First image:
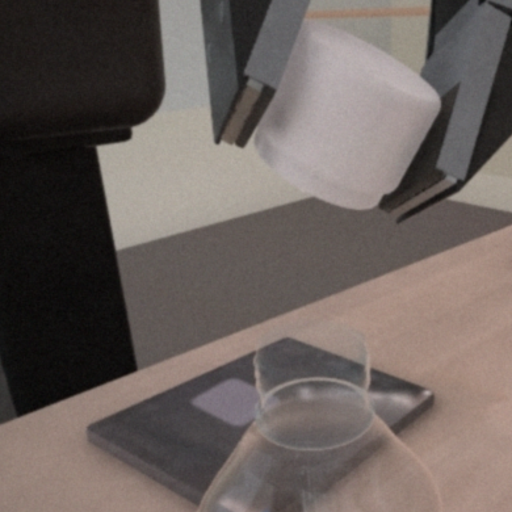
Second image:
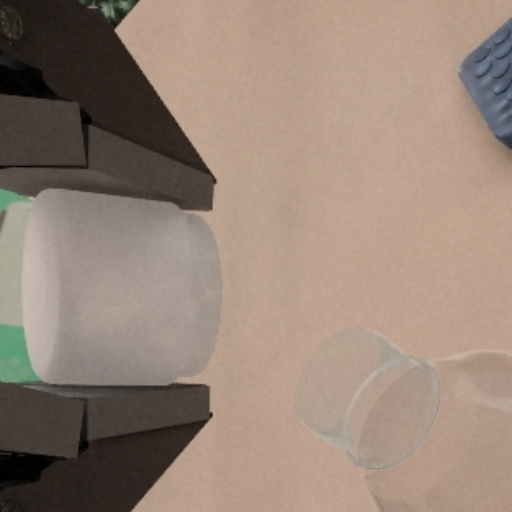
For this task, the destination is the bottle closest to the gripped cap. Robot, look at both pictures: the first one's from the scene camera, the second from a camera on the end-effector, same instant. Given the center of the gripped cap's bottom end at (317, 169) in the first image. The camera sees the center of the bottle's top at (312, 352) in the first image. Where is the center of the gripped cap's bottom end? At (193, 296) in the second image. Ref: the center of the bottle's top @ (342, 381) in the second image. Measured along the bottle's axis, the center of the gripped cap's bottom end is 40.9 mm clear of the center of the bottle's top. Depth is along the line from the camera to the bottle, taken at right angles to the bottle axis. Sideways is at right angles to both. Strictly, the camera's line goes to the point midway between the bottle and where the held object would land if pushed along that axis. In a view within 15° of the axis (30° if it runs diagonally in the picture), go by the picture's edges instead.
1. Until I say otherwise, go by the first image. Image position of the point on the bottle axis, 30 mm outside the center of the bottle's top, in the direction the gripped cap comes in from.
(306, 227)
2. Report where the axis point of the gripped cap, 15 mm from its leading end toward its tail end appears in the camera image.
(350, 104)
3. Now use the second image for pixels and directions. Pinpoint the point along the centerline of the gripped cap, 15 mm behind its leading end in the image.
(102, 290)
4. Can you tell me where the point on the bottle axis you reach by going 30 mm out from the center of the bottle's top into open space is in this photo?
(235, 311)
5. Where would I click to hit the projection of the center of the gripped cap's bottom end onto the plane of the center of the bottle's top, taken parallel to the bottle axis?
(349, 395)
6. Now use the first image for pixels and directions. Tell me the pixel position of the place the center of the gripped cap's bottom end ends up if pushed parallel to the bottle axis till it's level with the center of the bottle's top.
(324, 342)
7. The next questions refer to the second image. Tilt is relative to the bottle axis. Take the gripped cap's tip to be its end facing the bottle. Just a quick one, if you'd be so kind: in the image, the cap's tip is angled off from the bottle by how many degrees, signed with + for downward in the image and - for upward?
-29°
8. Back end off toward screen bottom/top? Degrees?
Toward screen bottom, 29°
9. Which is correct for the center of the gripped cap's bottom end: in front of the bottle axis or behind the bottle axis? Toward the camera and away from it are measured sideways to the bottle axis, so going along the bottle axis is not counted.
In front
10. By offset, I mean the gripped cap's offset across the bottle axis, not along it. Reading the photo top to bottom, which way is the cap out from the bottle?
Toward the bottom
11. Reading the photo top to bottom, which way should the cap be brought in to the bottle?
Toward the top
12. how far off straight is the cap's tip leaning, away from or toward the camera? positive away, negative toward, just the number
-3°
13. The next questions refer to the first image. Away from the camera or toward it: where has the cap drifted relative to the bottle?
Away from it
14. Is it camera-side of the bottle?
No.
